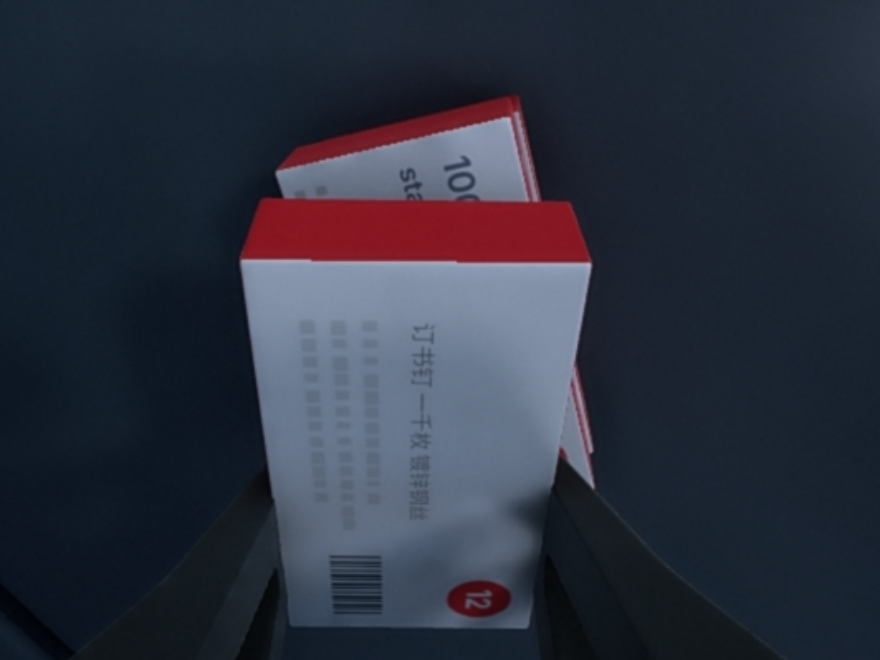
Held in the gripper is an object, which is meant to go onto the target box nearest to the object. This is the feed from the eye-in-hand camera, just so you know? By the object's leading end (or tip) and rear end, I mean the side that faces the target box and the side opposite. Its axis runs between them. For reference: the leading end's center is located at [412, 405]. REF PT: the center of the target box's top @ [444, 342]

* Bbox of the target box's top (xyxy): [270, 112, 598, 521]
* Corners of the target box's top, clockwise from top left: [270, 169], [512, 112], [598, 495], [392, 521]
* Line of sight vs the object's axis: 46 degrees
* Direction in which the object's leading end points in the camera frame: [0.00, -0.53, 0.85]
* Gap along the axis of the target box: 16.3 mm
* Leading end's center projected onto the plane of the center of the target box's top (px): [423, 345]
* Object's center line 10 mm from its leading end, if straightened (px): [402, 451]

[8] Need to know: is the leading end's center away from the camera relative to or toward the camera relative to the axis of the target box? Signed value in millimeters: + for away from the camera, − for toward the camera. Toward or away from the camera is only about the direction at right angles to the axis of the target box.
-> +1.2

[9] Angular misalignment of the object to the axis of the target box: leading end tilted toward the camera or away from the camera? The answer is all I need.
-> Toward

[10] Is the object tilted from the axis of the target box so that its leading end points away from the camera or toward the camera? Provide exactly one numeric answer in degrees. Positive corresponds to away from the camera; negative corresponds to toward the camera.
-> -9

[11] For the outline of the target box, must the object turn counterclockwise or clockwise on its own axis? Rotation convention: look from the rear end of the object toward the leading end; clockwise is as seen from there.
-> Counterclockwise

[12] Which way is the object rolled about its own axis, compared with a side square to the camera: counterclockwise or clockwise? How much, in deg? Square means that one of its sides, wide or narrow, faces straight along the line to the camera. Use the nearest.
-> Clockwise, 1 degree
